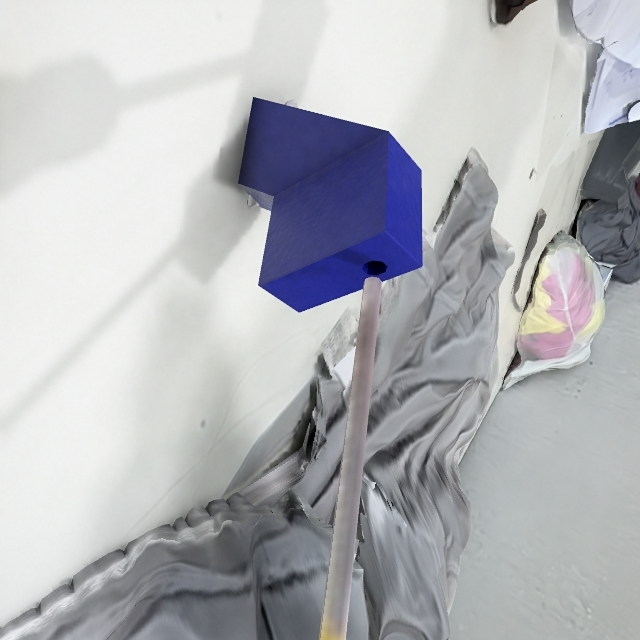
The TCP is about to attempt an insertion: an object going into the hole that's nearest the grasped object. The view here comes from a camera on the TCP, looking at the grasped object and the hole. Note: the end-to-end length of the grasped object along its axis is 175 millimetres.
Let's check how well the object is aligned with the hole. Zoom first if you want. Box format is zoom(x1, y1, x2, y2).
zoom(300, 210, 450, 360)
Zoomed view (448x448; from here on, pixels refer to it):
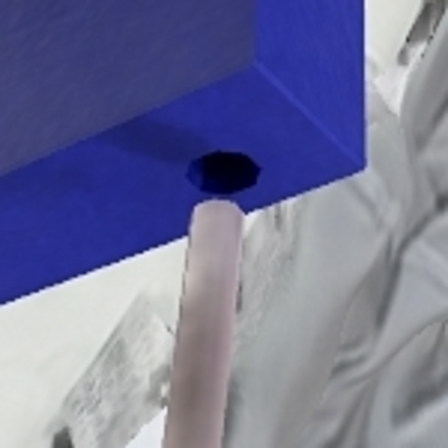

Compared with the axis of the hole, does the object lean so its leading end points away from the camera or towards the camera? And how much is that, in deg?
Away, 4.6°

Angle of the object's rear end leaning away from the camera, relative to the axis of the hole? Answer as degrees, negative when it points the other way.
-4.6

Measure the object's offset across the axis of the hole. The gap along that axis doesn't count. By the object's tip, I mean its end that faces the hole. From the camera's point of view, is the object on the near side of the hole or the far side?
The near side.

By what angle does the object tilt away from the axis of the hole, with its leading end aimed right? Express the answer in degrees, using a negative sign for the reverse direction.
3.7
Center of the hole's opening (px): (223, 173)
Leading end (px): (217, 216)
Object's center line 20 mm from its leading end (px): (192, 409)
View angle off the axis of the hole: 53.8°
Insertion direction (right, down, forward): [0.09, -0.86, 0.50]
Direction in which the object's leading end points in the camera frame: [0.16, -0.81, 0.56]
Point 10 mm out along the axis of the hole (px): (218, 266)
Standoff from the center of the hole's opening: 6.3 mm
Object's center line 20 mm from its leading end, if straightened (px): (208, 420)
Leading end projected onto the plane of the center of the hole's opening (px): (220, 158)
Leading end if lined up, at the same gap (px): (220, 231)
